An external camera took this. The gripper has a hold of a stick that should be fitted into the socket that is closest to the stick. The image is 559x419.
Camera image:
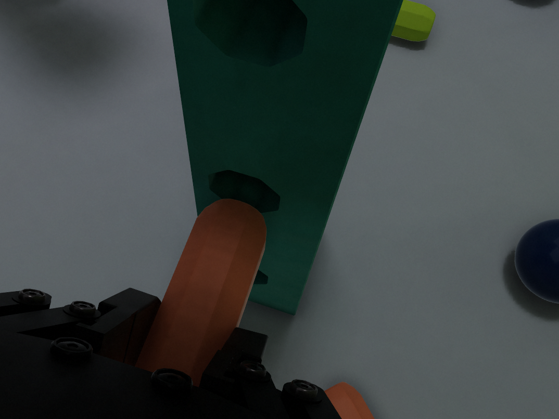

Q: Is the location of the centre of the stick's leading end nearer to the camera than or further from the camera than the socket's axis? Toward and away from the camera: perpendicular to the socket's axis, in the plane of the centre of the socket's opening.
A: further
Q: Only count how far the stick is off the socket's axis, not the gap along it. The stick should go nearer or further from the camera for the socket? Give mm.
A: Nearer, 2.6 mm.
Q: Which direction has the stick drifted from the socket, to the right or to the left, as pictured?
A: It has drifted to the right.
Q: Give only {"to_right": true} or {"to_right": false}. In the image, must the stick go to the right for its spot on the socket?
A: {"to_right": false}
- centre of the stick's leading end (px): (239,211)
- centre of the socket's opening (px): (243,192)
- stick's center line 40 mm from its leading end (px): (184,357)
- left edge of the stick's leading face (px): (212,201)
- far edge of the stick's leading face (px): (235,222)
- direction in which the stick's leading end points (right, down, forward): [0.32, -0.83, 0.45]
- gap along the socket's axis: 4.4 mm
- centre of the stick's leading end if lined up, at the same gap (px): (238,206)
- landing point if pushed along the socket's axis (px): (244,197)
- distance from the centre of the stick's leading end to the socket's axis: 2.7 mm
